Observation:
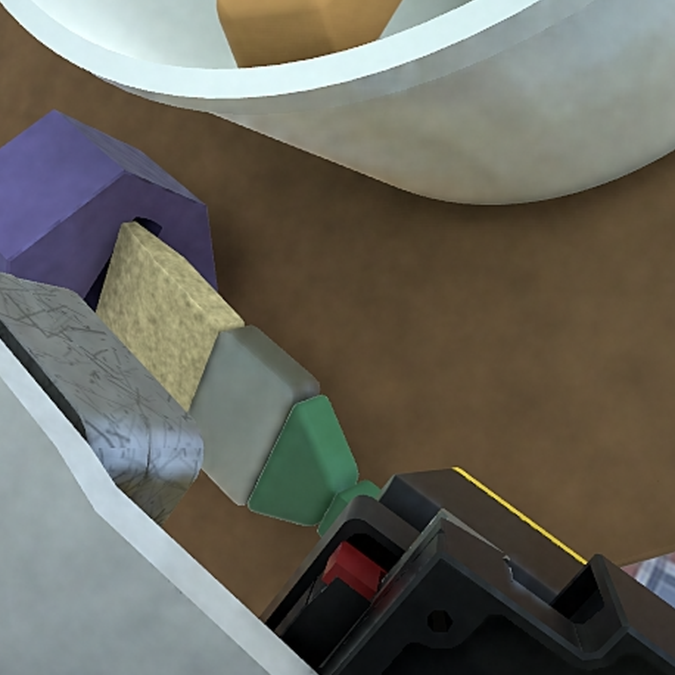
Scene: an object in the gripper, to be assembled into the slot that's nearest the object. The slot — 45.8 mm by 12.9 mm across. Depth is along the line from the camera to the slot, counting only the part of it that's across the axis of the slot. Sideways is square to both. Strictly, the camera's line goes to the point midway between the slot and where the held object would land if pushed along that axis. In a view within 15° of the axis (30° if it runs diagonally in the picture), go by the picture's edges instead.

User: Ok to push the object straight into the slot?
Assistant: Not yet. Turn the object 20.2° clockwise, as seen from its back end. Then push it straight in.
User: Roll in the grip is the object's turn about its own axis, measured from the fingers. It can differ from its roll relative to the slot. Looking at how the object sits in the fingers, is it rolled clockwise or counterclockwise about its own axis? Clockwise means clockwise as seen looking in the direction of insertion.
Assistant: counterclockwise
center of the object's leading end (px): (109, 286)
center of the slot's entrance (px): (109, 286)
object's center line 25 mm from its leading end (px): (162, 336)
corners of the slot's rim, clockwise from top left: (136, 214), (164, 225), (84, 351), (53, 347)
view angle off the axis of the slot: 52.0°
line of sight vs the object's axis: 52.1°
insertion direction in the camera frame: [-0.66, -0.61, 0.45]
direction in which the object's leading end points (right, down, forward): [-0.67, -0.59, 0.45]
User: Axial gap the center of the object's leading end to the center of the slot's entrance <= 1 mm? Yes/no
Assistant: yes
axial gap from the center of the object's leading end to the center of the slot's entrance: 0.5 mm
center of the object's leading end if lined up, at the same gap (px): (110, 287)
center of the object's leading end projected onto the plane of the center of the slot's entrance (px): (108, 285)
